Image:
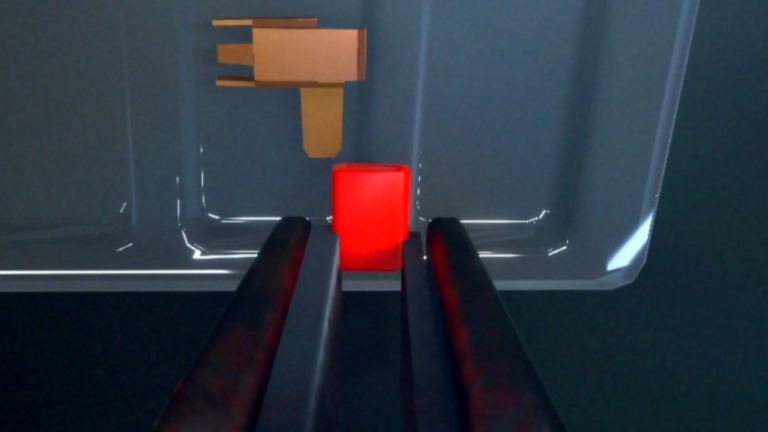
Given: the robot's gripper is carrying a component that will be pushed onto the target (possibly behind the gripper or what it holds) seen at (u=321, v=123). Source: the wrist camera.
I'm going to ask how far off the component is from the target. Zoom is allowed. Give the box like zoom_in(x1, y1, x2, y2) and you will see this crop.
zoom_in(190, 20, 560, 390)
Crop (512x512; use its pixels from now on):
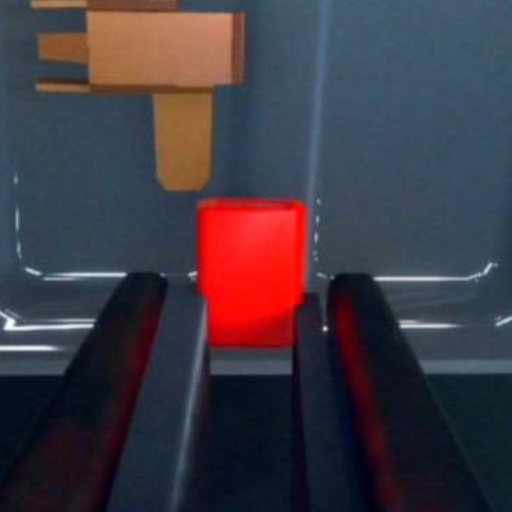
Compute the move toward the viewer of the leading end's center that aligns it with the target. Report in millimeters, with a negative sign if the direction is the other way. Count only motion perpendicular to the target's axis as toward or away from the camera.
10
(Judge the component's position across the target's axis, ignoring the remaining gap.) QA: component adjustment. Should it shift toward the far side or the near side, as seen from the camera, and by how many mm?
Near side, 10 mm
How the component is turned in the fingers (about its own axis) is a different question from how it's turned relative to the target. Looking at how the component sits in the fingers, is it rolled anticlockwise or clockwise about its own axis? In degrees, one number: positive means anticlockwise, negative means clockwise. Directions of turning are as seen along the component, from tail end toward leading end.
-1
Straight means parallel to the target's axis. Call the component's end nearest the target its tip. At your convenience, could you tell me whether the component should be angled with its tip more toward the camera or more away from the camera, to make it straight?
Toward
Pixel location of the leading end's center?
[249, 264]
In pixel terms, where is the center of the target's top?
[182, 142]
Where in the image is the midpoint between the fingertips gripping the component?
[248, 403]
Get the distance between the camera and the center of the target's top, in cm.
7.6 cm
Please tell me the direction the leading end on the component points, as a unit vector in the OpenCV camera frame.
[0.00, -0.30, 0.95]
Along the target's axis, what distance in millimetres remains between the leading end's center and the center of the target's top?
Hard to tell from nearly end-on: roughly 0 to 6 mm. A look from the side would help.
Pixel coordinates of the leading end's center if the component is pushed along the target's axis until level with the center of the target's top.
[243, 248]
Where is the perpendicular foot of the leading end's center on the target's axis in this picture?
[185, 154]
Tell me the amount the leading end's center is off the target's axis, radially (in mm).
10
